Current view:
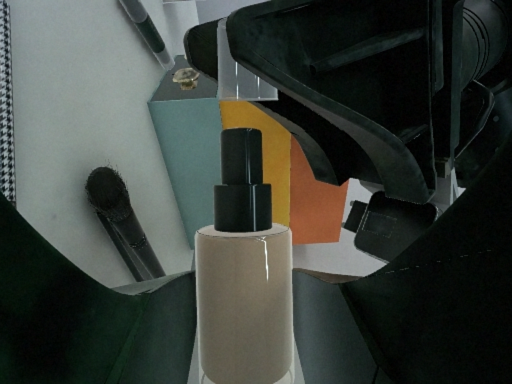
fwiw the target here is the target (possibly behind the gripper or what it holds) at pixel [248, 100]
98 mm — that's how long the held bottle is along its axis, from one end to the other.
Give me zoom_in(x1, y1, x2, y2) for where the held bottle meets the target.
zoom_in(140, 80, 370, 310)
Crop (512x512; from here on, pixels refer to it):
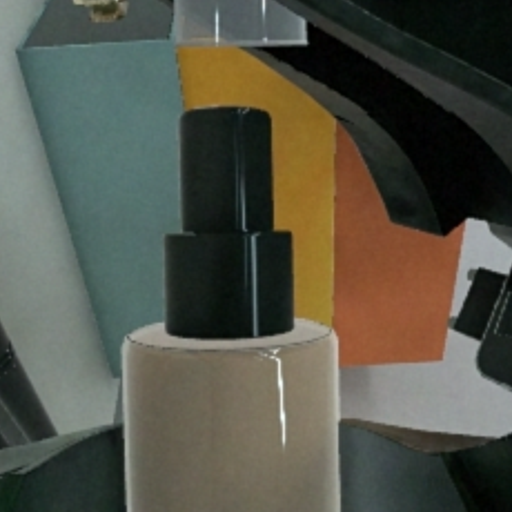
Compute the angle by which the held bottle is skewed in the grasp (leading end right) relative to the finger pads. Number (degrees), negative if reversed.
0
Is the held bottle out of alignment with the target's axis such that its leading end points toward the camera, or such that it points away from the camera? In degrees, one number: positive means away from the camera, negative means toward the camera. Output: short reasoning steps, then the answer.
Leading end at [224, 112]
50 mm back along its center line: [231, 400]
If it were straight, that would be at [231, 376]
The difference has a component of 30.0 px toward the camera
At about 2.56 px/mm, that's 30.0 / 2.56 = 11.7 mm
Its back end leans asin(11.7 / 50) = 14° that way, so its leading end points away from the camera
=> +14
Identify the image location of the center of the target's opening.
[240, 45]
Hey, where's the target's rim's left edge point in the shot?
[176, 46]
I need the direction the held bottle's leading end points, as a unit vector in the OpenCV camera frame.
[-0.02, -1.00, -0.04]
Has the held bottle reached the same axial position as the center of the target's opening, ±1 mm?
no
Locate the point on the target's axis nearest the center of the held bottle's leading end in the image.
[242, 111]
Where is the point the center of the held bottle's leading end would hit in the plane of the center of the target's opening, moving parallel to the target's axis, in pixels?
[222, 45]
